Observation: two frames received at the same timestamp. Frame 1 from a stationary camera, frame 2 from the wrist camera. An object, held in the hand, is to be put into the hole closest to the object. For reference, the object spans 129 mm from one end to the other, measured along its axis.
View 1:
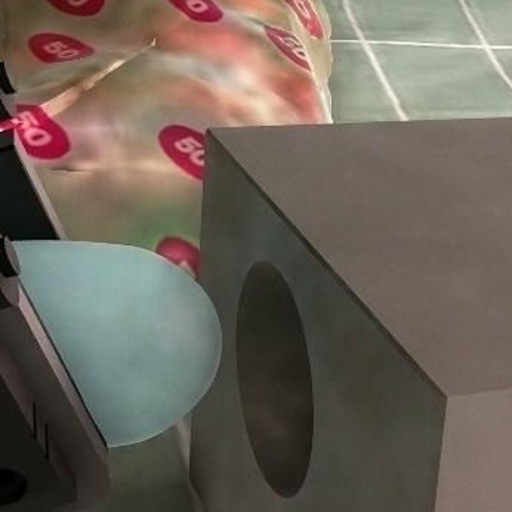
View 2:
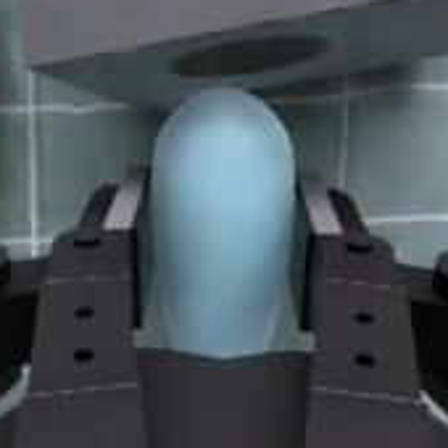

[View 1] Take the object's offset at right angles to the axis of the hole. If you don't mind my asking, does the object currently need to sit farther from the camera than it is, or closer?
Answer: closer
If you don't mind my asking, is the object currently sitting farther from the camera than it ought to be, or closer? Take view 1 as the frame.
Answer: farther
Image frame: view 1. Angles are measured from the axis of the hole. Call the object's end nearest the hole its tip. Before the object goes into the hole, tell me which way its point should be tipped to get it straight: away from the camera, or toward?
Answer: Away
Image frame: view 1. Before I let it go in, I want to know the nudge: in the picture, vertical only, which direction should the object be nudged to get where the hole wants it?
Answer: Down
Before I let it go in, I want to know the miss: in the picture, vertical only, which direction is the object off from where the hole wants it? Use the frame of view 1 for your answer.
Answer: Up
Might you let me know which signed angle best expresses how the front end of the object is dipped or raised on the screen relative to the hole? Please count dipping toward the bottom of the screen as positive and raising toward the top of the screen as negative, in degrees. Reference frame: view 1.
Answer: +5°
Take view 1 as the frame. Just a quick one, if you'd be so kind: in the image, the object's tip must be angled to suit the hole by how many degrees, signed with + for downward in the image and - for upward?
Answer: -5°
